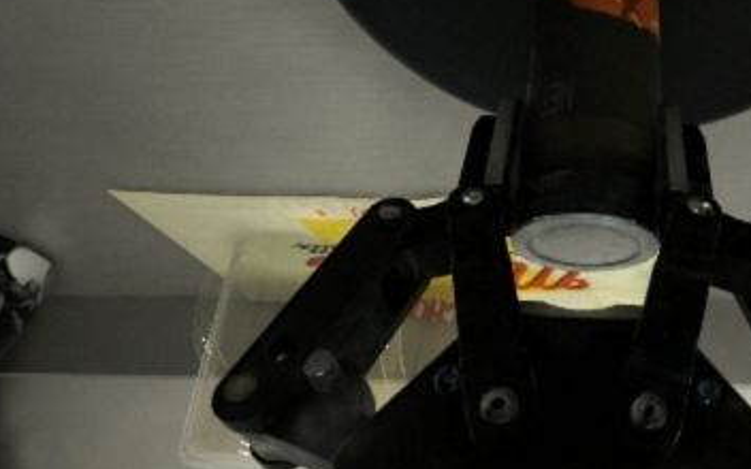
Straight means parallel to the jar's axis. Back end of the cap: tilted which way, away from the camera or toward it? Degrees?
Away from the camera, 6°

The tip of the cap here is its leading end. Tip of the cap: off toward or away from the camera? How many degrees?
Toward, 6°

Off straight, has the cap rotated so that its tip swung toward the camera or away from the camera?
Toward the camera

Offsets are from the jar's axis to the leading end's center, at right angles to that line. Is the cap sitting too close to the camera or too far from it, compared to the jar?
Too far
